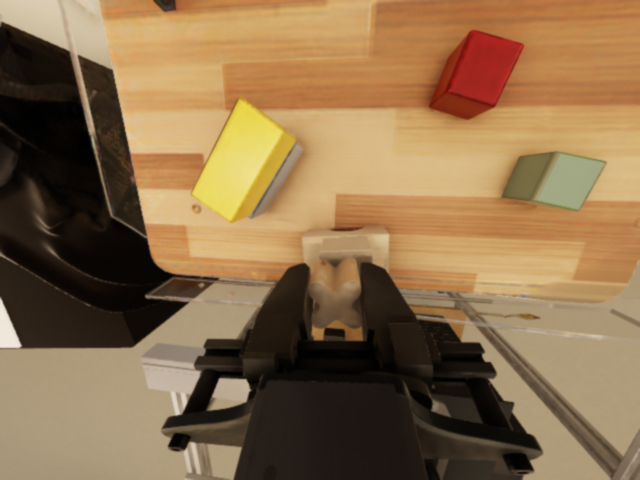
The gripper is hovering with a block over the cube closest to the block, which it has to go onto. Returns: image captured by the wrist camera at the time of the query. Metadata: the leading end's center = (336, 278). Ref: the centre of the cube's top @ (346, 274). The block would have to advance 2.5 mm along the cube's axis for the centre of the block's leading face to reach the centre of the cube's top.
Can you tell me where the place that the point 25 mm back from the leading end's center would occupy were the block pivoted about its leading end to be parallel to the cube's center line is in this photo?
(334, 302)

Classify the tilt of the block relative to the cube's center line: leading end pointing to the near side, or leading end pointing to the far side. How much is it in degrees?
0°

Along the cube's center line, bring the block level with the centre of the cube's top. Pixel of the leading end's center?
(336, 276)

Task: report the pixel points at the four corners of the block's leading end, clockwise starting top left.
(313, 259), (356, 257), (358, 297), (317, 298)

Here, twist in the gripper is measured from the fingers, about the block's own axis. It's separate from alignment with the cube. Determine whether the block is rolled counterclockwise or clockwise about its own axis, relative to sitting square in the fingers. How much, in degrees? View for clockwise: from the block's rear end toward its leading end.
counterclockwise, 2°

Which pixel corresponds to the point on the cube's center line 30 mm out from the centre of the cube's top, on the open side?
(346, 303)

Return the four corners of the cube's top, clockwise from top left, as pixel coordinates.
(318, 251), (372, 249), (373, 297), (322, 297)

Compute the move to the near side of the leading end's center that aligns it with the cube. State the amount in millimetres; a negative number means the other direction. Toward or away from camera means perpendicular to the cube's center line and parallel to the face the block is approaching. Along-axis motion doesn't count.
1.7

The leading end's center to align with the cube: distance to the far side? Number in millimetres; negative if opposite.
-1.7

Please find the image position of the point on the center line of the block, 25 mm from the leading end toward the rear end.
(335, 302)

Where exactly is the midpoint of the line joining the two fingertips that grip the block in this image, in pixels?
(335, 277)

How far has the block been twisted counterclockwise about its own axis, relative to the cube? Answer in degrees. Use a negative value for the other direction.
0

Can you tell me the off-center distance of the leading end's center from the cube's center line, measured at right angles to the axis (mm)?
6.0 mm
